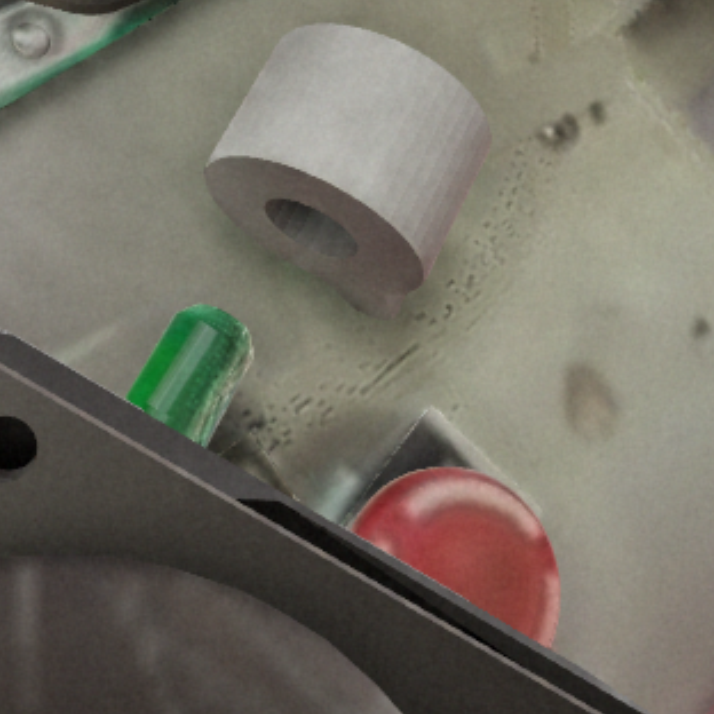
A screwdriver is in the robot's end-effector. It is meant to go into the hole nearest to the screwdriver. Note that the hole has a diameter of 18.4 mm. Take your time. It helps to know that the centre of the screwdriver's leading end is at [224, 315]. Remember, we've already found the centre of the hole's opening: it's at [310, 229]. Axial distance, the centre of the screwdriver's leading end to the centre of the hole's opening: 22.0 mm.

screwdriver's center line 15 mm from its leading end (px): [181, 393]
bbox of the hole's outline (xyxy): [264, 198, 358, 258]
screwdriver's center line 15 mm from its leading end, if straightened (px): [182, 393]
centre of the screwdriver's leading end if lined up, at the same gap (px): [253, 335]
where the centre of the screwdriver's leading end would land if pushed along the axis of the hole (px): [284, 209]

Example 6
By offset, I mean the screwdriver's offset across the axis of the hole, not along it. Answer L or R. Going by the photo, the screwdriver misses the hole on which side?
L

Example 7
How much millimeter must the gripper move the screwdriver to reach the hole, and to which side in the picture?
6 mm to the right

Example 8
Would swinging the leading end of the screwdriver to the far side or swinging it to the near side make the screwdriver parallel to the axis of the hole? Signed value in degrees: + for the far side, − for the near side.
0.2

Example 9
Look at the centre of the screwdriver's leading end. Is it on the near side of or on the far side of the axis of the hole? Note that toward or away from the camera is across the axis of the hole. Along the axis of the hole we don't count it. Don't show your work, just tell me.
near side

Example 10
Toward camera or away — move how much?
2 mm away from the camera.
